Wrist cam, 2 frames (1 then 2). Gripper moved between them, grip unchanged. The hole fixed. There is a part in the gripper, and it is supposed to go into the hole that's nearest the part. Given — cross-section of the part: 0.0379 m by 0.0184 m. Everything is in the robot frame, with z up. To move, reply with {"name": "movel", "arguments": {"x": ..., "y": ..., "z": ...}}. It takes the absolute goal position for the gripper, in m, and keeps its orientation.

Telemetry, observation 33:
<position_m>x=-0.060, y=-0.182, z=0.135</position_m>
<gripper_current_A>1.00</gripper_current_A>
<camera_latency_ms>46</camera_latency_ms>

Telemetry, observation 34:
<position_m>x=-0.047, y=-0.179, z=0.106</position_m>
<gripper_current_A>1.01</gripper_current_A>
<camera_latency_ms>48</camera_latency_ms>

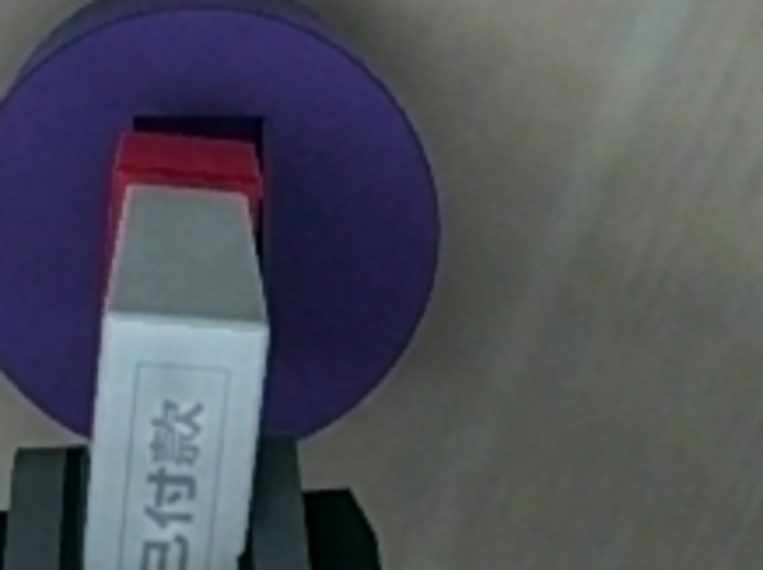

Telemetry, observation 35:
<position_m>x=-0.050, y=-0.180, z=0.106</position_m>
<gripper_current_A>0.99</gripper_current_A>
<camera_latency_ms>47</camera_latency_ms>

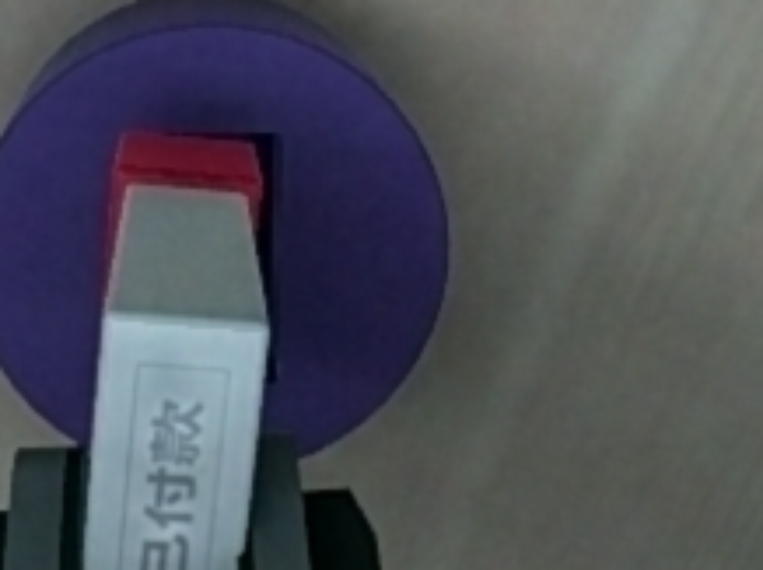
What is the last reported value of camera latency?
47 ms
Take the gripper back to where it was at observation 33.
{"name": "movel", "arguments": {"x": -0.060, "y": -0.182, "z": 0.135}}
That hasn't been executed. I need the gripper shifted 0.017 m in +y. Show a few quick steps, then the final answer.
Now at x=-0.050, y=-0.180, z=0.106
Move by x=0.000, y=0.017, z=0.000
x: -0.050 + 0.000 = -0.050
y: -0.180 + 0.017 = -0.163
z: 0.106 + 0.000 = 0.106
So: {"name": "movel", "arguments": {"x": -0.050, "y": -0.163, "z": 0.106}}
